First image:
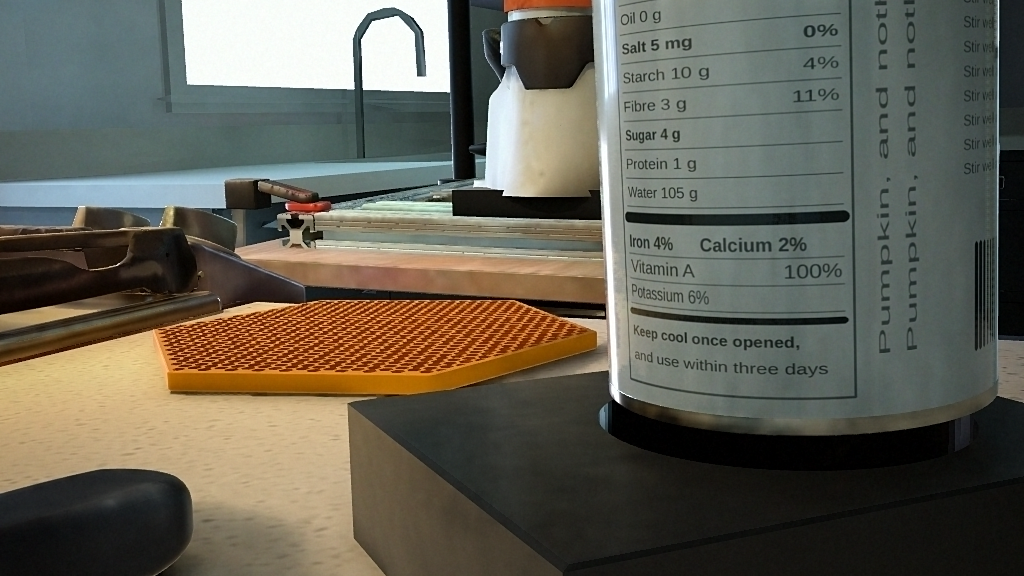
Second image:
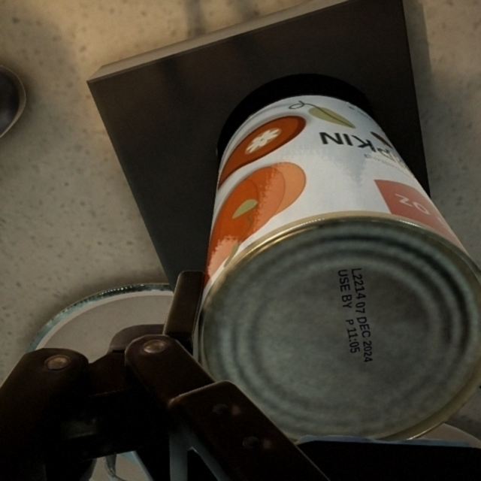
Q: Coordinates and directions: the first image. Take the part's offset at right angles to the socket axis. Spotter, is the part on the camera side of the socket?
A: Yes

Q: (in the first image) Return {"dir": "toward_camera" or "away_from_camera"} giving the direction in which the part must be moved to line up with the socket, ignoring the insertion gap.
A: {"dir": "away_from_camera"}

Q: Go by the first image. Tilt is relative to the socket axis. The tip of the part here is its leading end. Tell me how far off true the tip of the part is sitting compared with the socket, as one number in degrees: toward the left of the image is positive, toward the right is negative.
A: -1.6°

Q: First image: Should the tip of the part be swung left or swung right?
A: It should be swung left.

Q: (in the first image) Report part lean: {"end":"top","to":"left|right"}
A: {"end":"top","to":"left"}

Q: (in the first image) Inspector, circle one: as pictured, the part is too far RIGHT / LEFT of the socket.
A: Right

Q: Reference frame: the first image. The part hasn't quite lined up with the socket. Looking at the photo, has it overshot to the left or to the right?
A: It has overshot to the right.

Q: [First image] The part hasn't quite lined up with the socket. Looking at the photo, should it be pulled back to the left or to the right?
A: It should be pulled back to the left.
